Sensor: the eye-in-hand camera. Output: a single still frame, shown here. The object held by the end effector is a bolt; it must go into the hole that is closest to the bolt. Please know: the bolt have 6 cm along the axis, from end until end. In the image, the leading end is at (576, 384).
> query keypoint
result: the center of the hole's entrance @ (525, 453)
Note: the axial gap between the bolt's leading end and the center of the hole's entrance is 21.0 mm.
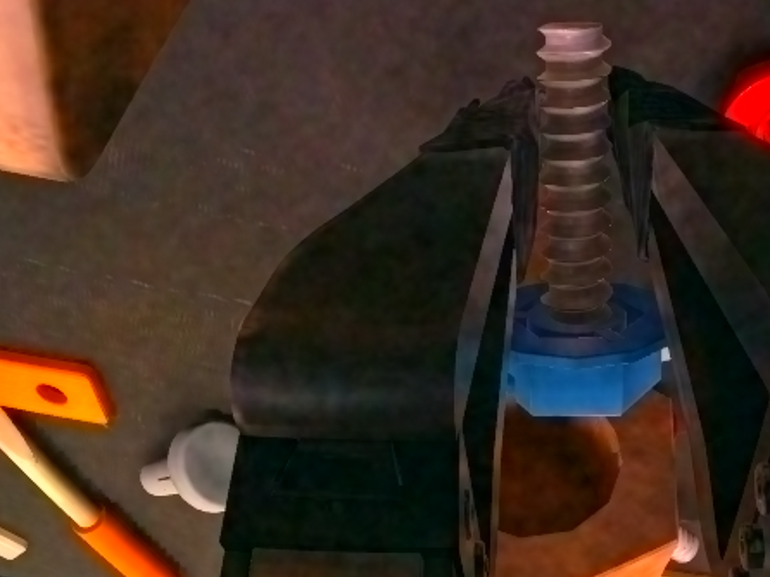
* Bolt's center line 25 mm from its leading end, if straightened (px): (601, 286)
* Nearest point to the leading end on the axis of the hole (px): (539, 388)
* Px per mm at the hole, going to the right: 5.5

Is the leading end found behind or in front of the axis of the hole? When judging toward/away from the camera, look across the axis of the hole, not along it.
Behind

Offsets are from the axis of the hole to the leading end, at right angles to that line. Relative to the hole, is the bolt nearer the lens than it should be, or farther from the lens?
Farther

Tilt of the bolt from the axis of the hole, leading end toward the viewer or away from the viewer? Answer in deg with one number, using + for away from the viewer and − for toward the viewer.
-26

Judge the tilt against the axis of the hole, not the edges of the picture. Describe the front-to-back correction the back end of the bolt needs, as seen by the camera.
Leaning toward the camera

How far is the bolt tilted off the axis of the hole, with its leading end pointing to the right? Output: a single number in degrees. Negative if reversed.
12
